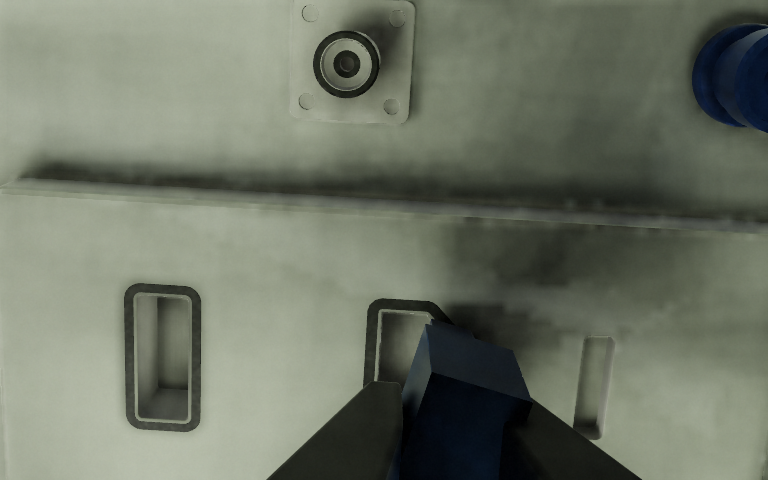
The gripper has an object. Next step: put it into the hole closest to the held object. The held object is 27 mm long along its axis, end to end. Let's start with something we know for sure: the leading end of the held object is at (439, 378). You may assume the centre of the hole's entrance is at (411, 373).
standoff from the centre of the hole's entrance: 2.4 mm
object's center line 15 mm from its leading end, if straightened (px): (446, 425)
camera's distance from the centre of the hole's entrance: 12.6 cm
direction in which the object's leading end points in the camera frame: [0.00, -0.23, 0.97]
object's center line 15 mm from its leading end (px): (446, 423)
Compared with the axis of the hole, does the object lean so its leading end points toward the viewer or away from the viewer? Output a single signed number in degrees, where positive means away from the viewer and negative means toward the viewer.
1
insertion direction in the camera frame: [0.01, -0.24, 0.97]
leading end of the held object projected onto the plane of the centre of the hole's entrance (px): (438, 371)
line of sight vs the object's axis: 23°
